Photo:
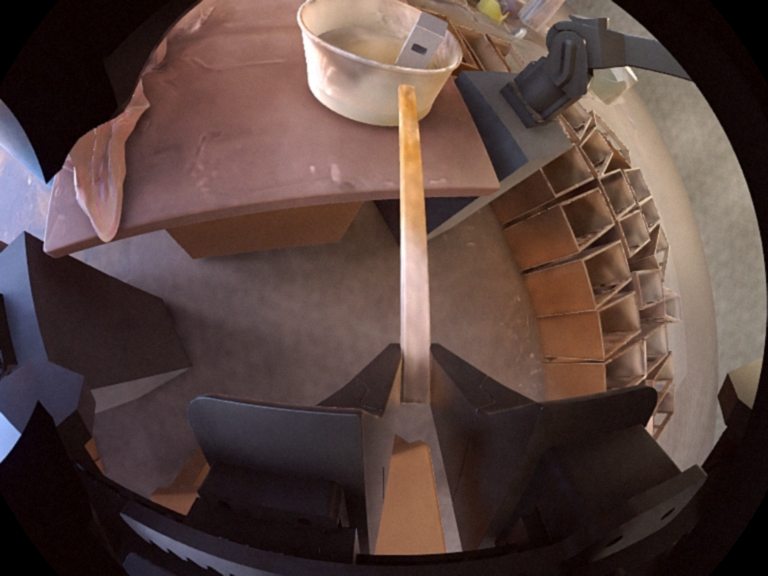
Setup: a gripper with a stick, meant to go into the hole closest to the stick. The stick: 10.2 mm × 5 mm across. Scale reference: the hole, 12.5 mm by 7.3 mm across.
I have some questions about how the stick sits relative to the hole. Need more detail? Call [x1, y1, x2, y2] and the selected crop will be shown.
[360, 20, 470, 130]
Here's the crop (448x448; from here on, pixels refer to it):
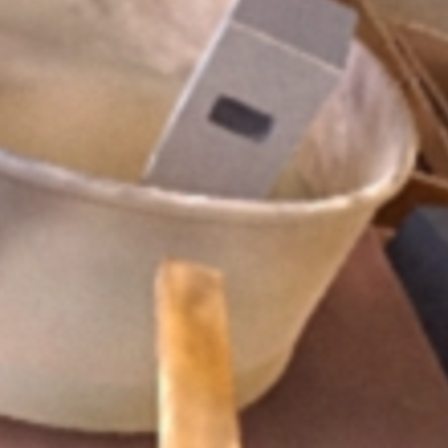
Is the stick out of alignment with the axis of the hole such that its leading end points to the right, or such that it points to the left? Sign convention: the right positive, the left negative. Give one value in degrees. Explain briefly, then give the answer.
Leading end at (189, 274)
30 mm back along its center line: (195, 373)
If it were straight, that would be at (152, 385)
The difference has a component of 37.2 px to the right
At about 6.94 px/mm, that's 37.2 / 6.94 = 5.4 mm
Its tail end leans asin(5.4 / 30) = 10° that way, so its leading end points to the left
So: -10
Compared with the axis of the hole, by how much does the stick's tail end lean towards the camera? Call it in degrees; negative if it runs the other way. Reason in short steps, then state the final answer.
Leading end at (189, 274)
30 mm back along its center line: (195, 373)
If it were straight, that would be at (152, 385)
The difference has a component of 20.9 px nearer to the camera
At about 4.93 px/mm, that's 20.9 / 4.93 = 4.2 mm
Its tail end leans asin(4.2 / 30) = 8° that way, so its leading end points further from the camera
So: 8
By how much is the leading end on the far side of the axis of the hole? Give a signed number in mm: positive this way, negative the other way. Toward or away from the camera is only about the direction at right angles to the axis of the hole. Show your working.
Leading end at (189, 274), hole at (242, 119)
Gap along the axis ≈ 57.7 mm
Pushed straight in, it lands at (243, 120)
Its miss has a component of 0.1 px further from the camera
Scale that way ≈ 4.14 px/mm
Offset = 0.1 / 4.14 = 0.0 mm
So: 0.0
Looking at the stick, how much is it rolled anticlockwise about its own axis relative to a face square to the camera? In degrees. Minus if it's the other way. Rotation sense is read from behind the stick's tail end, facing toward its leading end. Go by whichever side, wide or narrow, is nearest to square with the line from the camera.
-23
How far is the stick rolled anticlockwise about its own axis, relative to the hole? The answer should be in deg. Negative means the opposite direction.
4
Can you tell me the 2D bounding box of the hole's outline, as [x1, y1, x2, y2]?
[205, 93, 279, 145]
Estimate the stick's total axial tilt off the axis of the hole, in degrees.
13°
